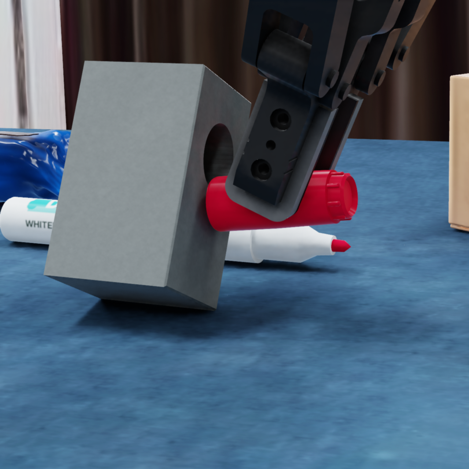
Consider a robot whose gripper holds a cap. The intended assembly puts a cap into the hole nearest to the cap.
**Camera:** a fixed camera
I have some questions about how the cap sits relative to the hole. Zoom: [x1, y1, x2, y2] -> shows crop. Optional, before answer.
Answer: [160, 60, 440, 340]
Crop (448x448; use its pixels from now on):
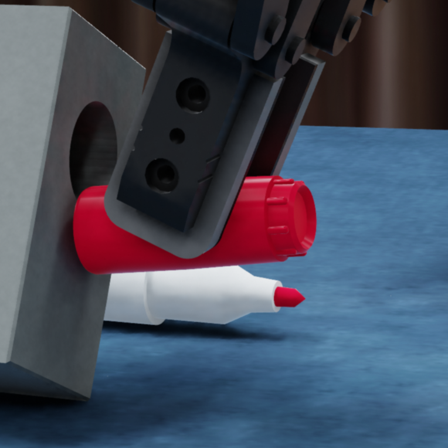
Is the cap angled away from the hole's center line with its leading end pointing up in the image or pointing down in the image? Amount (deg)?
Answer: Down, 7 deg
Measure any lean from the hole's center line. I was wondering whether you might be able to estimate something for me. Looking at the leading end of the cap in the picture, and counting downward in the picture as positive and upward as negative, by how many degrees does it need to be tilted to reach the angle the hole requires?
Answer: -7°
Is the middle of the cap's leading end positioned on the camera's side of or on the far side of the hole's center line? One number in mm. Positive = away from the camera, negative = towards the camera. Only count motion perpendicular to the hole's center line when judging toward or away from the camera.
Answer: -5.1
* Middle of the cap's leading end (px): (91, 230)
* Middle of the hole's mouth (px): (93, 156)
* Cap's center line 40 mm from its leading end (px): (286, 218)
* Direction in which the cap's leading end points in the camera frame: [-0.91, 0.05, 0.42]
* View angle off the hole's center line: 64 deg
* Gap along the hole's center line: 3.1 mm
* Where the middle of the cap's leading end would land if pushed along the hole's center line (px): (77, 229)
